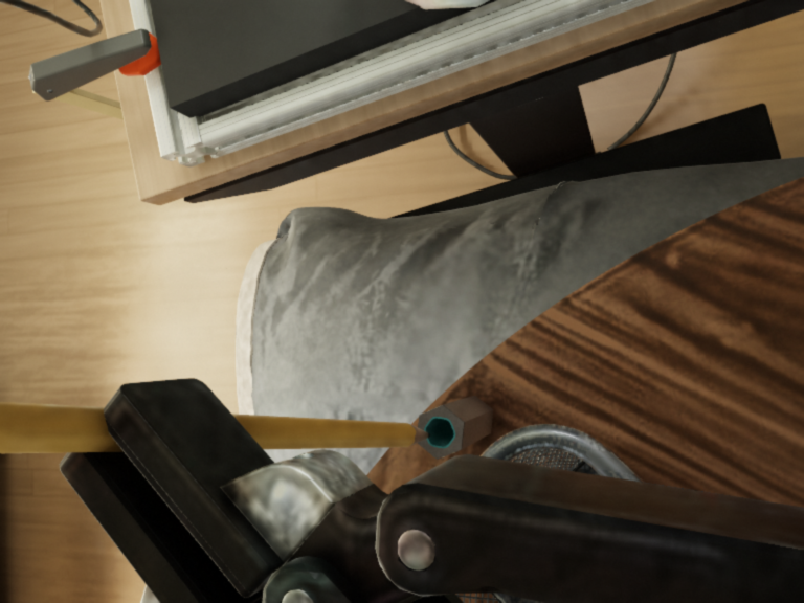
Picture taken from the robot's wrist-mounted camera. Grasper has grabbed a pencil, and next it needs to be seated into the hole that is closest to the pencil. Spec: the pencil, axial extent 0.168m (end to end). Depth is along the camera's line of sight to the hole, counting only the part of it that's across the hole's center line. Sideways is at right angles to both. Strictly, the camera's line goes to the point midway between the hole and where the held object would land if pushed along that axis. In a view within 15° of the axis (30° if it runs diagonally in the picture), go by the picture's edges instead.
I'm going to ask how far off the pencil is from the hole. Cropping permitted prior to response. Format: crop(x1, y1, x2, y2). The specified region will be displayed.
crop(370, 360, 480, 470)
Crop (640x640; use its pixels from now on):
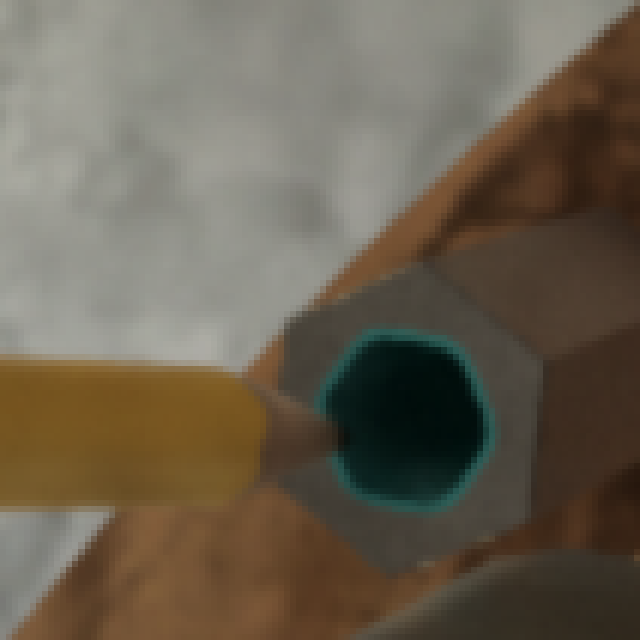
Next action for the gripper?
Tilt the pencil's rear end 9° down in the image and 4° towards the camera, pivoting on its leading end. Shift the pencil 0.25 cm towards the camera. Then slide it straight in.
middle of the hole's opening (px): [405, 420]
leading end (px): [345, 438]
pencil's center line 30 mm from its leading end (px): [90, 433]
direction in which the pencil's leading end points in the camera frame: [0.45, 0.17, 0.88]
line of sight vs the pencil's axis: 25°
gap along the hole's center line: 0.34 cm
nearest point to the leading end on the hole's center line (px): [388, 427]
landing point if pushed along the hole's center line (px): [362, 430]
